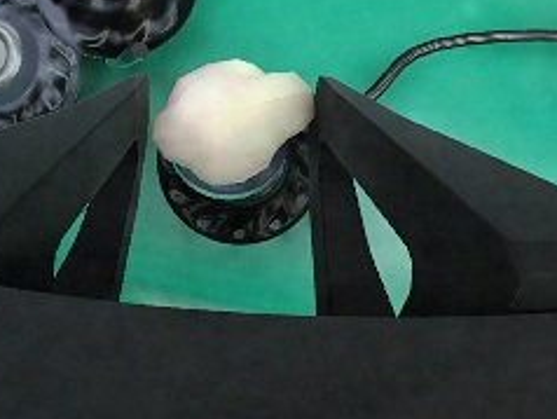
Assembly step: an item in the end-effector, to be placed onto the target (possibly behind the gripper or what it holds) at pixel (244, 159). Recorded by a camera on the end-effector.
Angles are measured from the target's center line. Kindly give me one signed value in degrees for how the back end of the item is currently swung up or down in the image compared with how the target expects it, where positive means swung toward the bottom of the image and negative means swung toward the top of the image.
-10.5°
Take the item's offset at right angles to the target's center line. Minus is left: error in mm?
-3.9 mm
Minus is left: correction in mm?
3.9 mm
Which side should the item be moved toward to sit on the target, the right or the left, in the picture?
right
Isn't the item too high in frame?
Yes
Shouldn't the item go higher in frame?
No
